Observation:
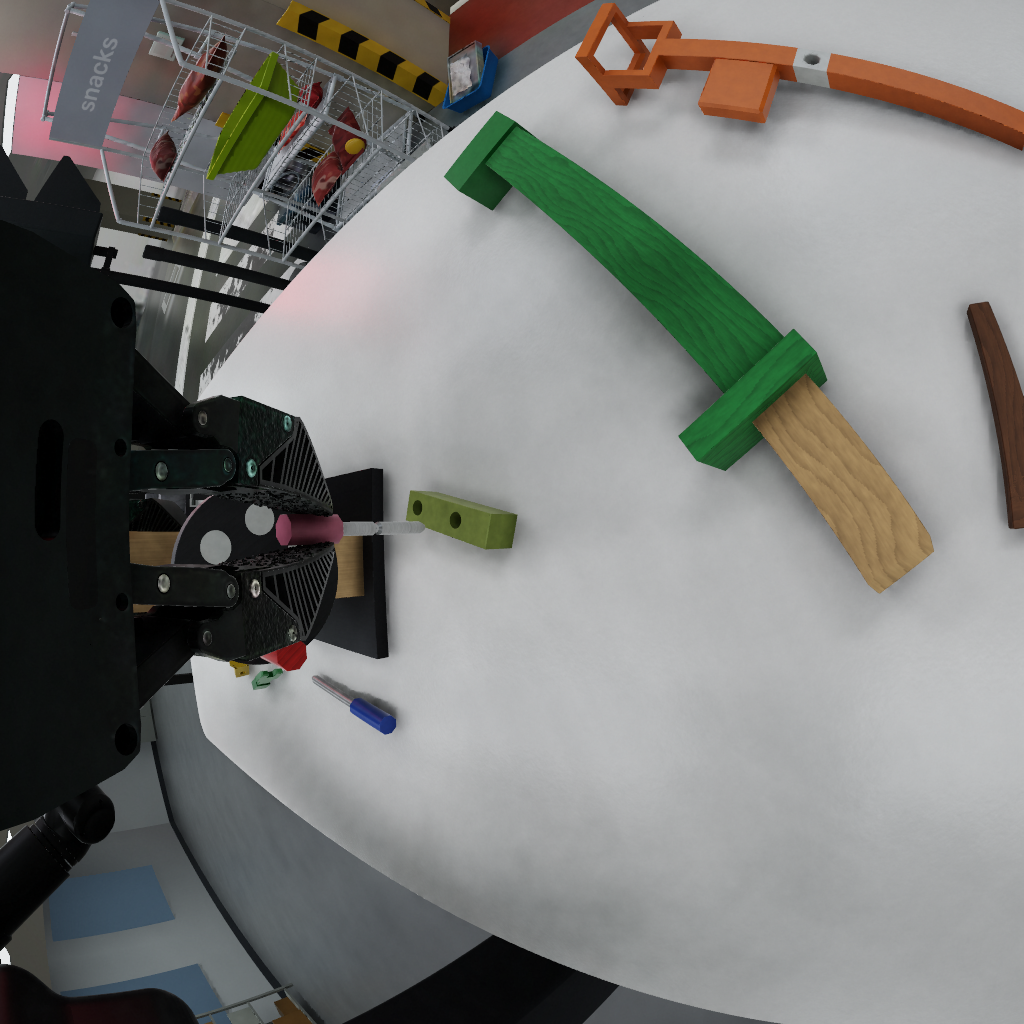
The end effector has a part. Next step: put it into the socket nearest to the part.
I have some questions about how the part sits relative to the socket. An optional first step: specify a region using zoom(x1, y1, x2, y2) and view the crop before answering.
zoom(360, 450, 490, 580)
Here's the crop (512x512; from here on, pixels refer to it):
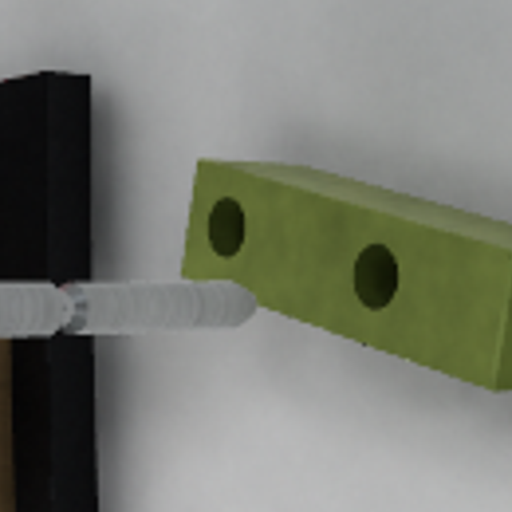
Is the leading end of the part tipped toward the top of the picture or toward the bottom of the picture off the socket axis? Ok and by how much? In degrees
up, 1 deg
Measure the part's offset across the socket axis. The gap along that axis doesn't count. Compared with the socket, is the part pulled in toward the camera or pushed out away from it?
Pushed out
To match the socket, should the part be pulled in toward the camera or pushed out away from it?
Pulled in
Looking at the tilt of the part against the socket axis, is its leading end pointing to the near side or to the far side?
far side
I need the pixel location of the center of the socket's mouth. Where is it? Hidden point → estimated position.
[375, 276]
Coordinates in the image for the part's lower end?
[248, 305]
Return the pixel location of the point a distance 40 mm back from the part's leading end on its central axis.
[8, 309]
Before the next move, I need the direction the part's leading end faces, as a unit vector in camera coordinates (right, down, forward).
[0.53, 0.01, 0.85]
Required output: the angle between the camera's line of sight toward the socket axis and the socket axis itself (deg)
47 deg
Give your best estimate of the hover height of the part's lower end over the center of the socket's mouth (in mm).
20 mm
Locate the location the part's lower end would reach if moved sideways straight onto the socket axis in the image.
[256, 275]
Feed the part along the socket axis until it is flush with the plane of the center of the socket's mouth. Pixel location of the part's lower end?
[367, 305]
